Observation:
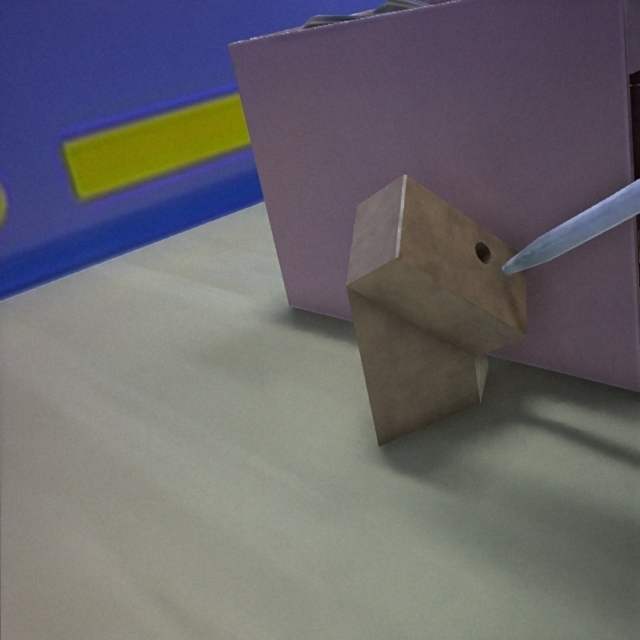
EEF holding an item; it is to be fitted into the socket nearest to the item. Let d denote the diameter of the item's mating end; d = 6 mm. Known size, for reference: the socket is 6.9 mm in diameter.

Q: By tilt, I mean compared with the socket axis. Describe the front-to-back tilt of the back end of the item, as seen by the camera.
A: Leaning toward the camera
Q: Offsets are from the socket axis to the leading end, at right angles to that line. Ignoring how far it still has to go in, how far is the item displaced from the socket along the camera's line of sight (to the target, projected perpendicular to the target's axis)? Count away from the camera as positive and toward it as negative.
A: +2.1 mm
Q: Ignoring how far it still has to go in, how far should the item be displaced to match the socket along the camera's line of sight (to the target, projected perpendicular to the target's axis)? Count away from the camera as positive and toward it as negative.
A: -2.1 mm
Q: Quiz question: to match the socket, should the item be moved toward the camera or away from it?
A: Toward it
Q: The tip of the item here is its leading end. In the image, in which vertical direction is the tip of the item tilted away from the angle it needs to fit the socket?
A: Down
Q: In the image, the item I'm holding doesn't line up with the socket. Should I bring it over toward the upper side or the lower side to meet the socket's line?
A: upper
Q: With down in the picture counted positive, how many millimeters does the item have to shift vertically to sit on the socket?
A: -7.0 mm
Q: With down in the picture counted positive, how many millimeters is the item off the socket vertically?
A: 7.0 mm
